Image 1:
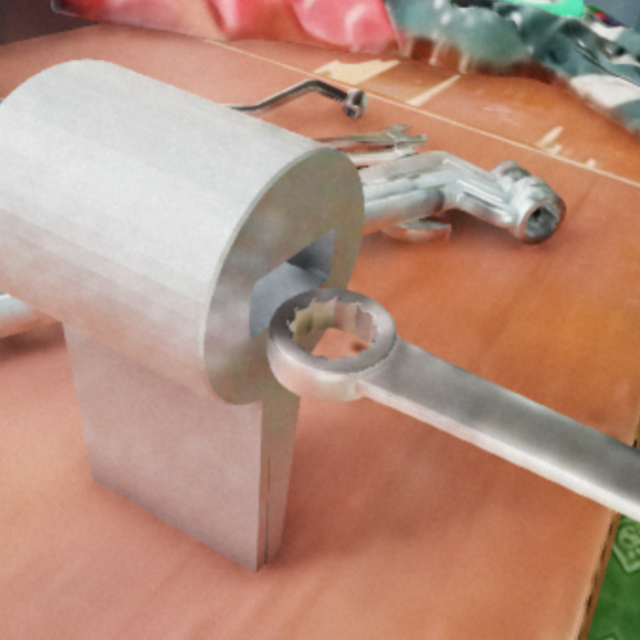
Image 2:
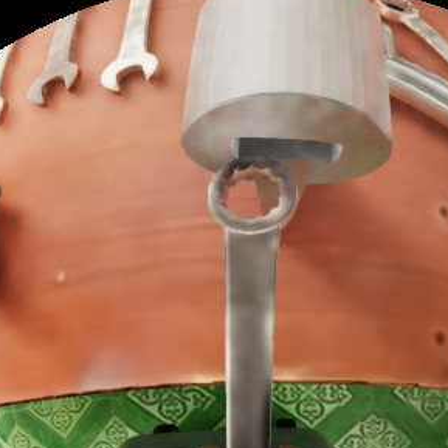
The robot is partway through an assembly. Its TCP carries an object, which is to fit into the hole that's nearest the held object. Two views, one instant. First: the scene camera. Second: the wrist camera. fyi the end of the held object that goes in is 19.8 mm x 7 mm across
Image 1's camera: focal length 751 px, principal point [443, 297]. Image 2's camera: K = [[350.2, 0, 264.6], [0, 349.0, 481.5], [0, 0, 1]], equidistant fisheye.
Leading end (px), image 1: [279, 317]
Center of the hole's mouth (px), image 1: [294, 281]
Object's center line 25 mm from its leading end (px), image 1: [418, 382]
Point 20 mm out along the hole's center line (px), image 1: [401, 328]
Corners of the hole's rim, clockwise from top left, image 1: [250, 285], [336, 226], [330, 277], [248, 342]
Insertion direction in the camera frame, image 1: [-0.89, -0.38, 0.26]
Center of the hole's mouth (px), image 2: [286, 149]
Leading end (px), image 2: [253, 160]
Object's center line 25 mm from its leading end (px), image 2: [251, 257]
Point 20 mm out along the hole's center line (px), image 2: [283, 226]
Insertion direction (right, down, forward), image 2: [0.03, -0.90, -0.43]
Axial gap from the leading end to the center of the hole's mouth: 2 mm
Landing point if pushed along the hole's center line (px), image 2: [254, 153]
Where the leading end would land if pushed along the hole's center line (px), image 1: [268, 312]

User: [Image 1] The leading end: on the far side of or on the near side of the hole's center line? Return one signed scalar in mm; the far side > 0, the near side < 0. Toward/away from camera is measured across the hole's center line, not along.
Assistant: -4

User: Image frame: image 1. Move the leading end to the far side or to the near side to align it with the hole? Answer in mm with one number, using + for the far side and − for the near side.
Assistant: +4

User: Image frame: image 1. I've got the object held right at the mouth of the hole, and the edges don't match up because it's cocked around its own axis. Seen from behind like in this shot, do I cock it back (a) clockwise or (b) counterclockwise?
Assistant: a

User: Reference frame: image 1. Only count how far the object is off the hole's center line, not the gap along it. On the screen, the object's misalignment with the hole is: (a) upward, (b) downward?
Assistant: (b) downward

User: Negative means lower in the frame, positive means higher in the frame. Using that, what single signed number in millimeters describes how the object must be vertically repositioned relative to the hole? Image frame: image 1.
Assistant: +6 mm
